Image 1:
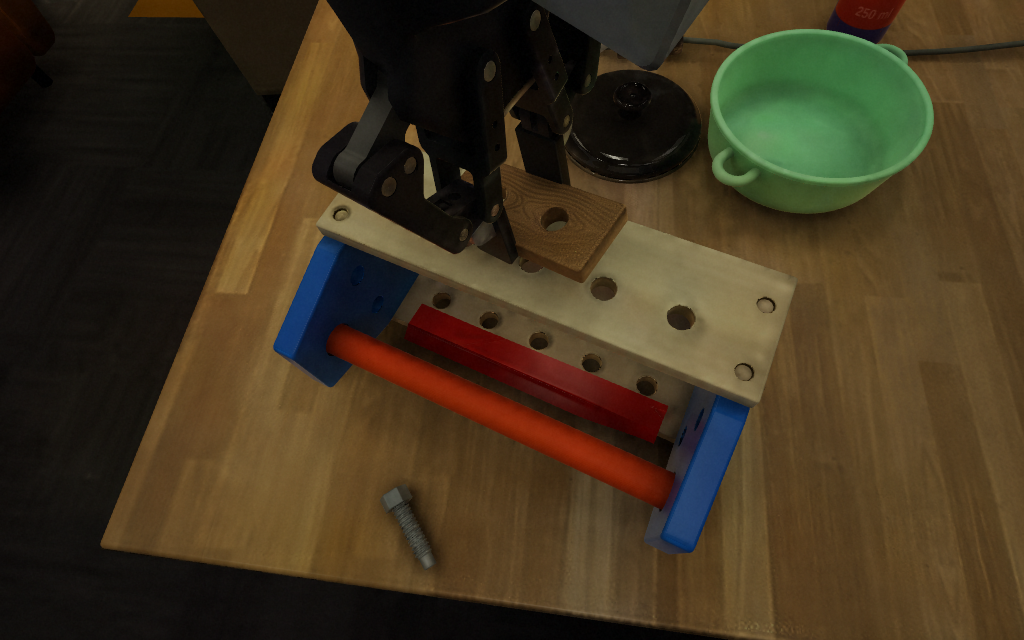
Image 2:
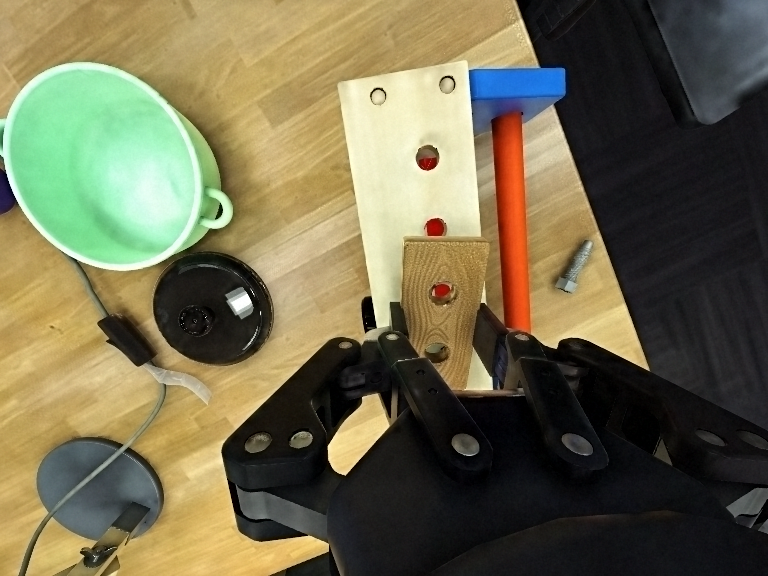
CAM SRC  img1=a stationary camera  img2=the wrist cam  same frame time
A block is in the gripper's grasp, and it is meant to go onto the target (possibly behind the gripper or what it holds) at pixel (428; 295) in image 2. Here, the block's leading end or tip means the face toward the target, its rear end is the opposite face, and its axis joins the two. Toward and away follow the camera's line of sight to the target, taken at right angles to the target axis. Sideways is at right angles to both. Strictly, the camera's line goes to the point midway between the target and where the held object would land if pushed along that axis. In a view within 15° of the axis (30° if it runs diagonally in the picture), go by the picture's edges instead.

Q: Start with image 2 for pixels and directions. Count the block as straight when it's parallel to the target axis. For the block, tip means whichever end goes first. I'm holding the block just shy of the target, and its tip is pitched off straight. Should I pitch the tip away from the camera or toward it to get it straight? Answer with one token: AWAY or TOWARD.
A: AWAY
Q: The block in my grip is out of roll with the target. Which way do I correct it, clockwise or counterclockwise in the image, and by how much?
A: Counterclockwise, by 9.4°.
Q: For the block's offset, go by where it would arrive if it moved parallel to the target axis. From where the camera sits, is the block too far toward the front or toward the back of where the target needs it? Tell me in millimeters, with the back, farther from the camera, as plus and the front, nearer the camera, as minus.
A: +5.2 mm
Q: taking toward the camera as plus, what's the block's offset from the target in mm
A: -5.2 mm
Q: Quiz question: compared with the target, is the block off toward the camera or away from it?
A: Away from it
